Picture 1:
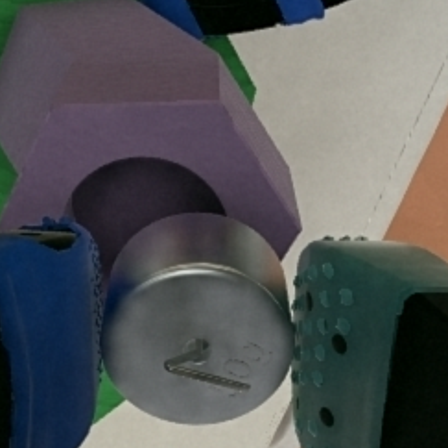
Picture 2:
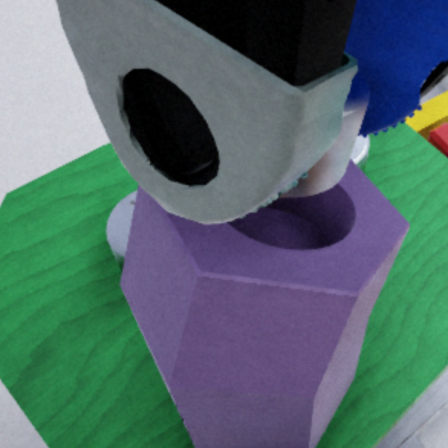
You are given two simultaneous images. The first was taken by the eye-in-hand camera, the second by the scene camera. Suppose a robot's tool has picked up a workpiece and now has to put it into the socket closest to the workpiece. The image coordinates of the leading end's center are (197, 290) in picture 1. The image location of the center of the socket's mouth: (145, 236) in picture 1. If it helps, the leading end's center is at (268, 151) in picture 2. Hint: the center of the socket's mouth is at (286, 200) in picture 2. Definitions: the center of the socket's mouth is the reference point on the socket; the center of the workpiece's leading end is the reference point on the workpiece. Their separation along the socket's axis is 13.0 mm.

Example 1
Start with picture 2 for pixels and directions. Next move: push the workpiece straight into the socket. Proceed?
Not yet. Move the workpiece 5.2 mm right and 6.4 mm to the far side. Then push it straight in.
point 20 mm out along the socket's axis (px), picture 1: (135, 302)
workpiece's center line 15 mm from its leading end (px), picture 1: (197, 351)
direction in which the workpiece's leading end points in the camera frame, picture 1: [-0.02, -0.49, 0.87]
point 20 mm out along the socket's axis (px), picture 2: (317, 105)
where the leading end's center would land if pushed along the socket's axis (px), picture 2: (249, 214)
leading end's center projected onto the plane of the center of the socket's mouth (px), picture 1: (198, 248)

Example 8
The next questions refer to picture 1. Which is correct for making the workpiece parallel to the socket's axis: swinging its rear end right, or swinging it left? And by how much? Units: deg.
left, 1°
